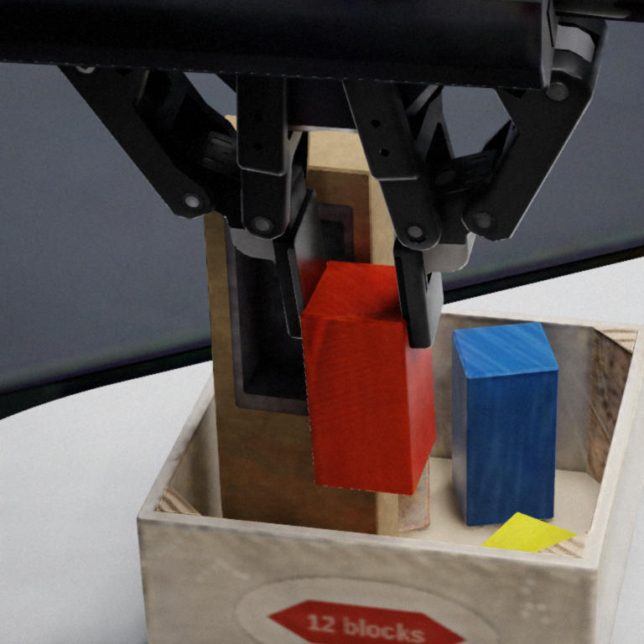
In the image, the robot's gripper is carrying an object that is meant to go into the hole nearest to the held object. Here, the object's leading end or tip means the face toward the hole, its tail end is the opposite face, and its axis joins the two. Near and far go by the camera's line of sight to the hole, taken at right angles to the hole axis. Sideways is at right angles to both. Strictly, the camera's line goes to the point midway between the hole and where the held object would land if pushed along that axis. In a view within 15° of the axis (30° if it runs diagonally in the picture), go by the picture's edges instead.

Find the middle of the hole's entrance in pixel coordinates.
[291, 310]
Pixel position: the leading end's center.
[383, 349]
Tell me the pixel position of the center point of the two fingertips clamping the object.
[367, 323]
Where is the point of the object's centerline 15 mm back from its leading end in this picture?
[369, 379]
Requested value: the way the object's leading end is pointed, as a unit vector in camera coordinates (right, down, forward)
[0.26, -0.54, 0.80]
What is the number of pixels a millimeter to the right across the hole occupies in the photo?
3.6
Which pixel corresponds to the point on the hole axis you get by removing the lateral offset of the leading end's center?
[289, 315]
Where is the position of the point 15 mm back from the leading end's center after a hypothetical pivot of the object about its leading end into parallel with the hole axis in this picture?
[370, 377]
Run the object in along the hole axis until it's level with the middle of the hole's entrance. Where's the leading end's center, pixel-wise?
[385, 344]
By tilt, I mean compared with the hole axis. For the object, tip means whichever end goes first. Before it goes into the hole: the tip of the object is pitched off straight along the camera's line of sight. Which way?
Toward the lens
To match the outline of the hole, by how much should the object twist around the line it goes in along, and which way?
Clockwise, 2°.
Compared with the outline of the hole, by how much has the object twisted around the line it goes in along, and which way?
Anticlockwise, 2°.
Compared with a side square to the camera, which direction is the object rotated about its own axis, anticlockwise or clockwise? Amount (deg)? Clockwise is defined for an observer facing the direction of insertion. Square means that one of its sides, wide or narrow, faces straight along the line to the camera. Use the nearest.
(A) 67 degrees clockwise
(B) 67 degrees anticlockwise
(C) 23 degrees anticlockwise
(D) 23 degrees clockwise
C
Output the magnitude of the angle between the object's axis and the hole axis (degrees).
3
